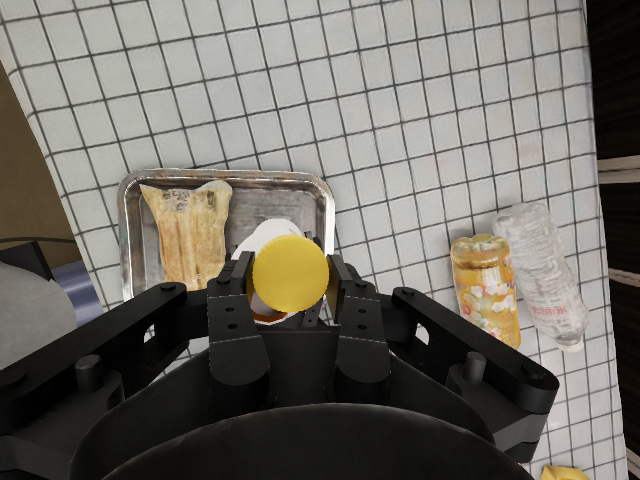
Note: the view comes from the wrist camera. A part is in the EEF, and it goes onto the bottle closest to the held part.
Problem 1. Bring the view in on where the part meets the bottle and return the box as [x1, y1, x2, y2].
[180, 170, 390, 380]
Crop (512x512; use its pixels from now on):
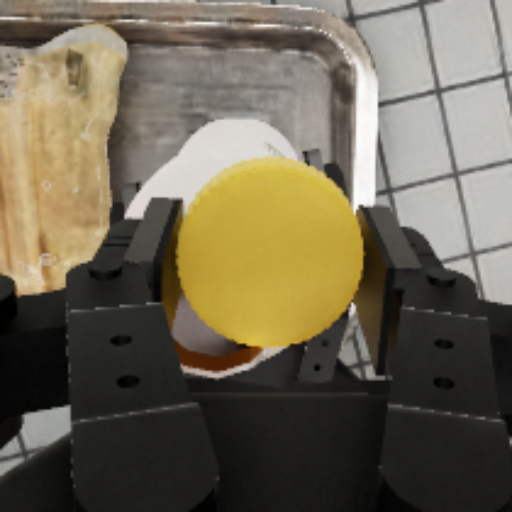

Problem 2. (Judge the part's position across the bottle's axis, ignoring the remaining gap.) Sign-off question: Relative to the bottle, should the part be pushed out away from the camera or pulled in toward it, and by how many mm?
Out away from the camera, 18.7 mm

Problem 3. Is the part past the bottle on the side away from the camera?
No

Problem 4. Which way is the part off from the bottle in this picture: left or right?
right

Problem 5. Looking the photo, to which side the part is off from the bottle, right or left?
Right

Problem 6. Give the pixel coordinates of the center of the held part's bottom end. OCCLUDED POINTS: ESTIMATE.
(270, 244)

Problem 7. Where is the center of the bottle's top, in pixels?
(215, 309)

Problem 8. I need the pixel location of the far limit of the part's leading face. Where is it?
(263, 329)

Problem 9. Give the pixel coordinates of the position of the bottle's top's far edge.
(210, 378)

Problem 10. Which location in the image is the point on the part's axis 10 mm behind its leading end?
(271, 255)

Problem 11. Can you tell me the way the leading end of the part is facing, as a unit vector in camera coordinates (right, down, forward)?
[-0.12, -0.14, 0.98]

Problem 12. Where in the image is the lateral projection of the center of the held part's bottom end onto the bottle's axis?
(213, 322)

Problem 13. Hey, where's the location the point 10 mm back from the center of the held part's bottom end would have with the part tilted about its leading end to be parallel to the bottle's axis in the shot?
(271, 256)

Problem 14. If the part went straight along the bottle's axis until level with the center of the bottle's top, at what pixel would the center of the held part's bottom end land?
(269, 235)

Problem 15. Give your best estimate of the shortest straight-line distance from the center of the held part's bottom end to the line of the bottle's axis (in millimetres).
21.8
